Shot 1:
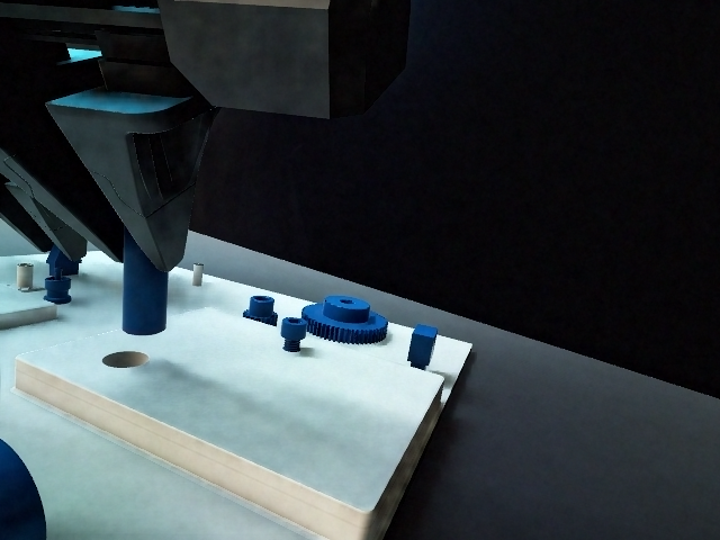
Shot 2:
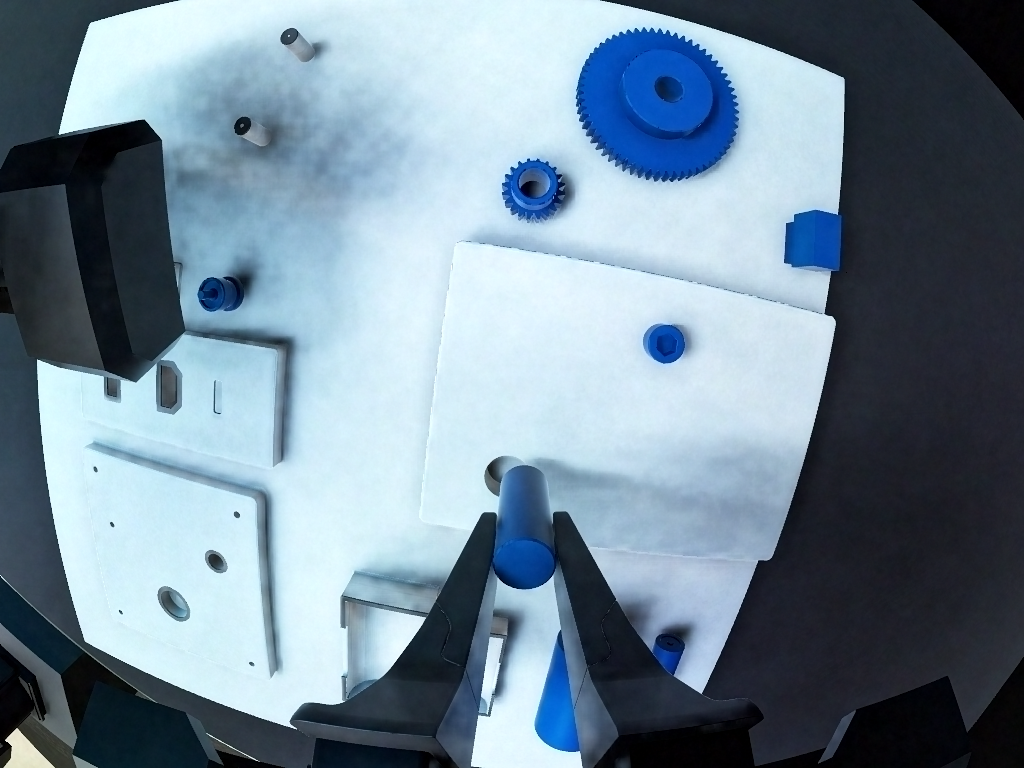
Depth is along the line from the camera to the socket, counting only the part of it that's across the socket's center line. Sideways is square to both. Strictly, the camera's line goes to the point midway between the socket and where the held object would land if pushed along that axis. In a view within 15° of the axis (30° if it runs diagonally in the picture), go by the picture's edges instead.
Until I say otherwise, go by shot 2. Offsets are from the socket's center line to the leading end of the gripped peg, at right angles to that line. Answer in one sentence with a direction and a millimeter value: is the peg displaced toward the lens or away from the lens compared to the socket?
It is displaced 2.1 mm toward the lens.
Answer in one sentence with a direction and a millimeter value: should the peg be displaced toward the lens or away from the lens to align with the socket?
It should be displaced 2.1 mm away from the lens.
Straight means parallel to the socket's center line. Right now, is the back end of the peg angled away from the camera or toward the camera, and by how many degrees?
Away from the camera, 2.1 degrees
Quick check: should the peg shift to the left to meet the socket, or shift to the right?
It should shift to the left.
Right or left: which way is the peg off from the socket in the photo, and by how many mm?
Right, 6.0 mm
